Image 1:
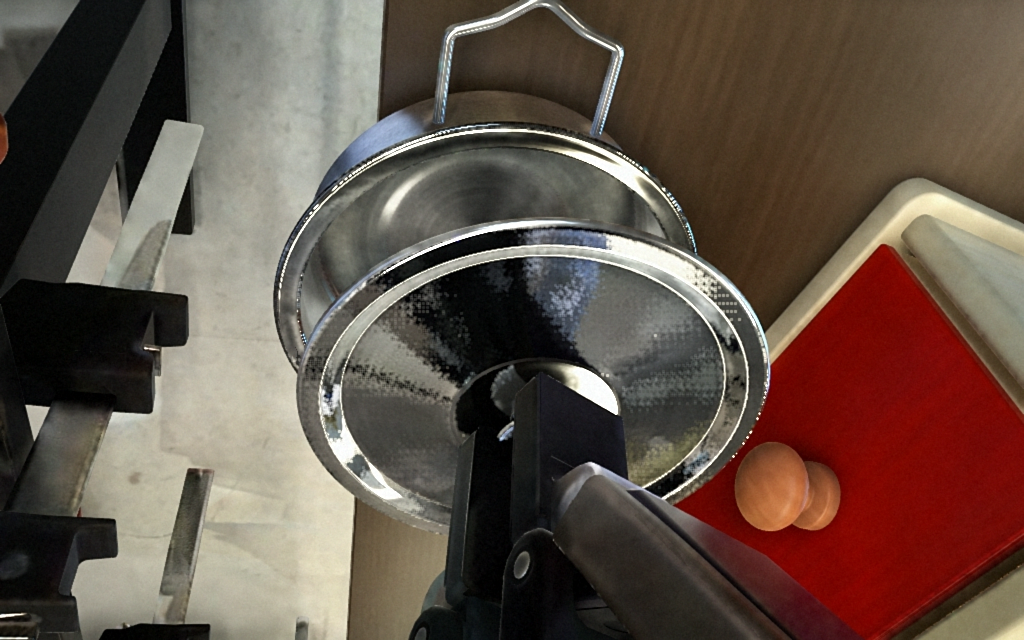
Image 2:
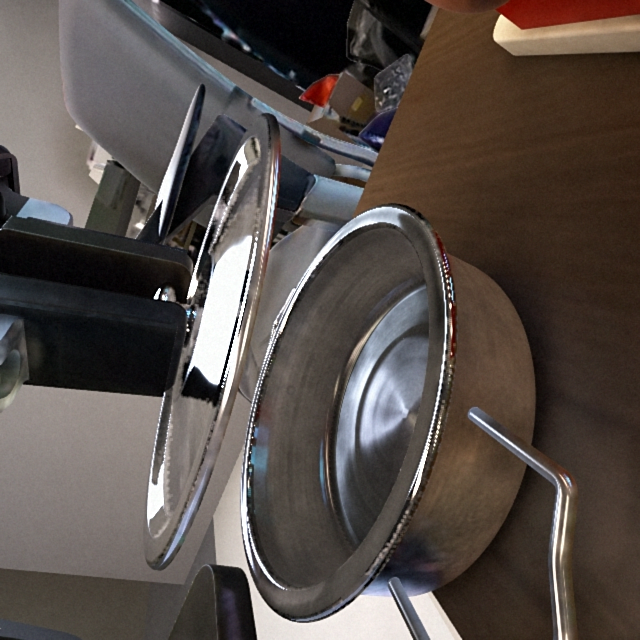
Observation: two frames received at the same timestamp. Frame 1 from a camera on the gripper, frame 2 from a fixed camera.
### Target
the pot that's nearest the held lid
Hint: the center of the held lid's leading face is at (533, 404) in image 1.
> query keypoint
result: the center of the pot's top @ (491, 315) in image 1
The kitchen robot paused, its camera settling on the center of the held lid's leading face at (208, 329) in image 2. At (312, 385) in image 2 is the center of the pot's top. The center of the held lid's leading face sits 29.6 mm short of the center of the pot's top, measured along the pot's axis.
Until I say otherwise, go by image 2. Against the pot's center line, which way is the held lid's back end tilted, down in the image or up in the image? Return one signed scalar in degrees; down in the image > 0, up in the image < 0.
5

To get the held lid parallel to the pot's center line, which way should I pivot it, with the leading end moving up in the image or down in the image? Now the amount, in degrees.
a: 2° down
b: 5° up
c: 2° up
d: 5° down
d

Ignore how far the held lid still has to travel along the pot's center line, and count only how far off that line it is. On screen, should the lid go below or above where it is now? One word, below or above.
below

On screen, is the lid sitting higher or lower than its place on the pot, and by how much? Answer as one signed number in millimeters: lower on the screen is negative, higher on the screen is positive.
+5.6 mm
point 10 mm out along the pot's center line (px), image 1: (496, 344)
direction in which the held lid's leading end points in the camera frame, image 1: [-0.05, -0.67, 0.74]
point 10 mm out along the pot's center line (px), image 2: (277, 375)
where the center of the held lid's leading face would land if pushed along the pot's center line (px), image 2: (318, 364)
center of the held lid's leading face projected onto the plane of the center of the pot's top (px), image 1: (515, 312)
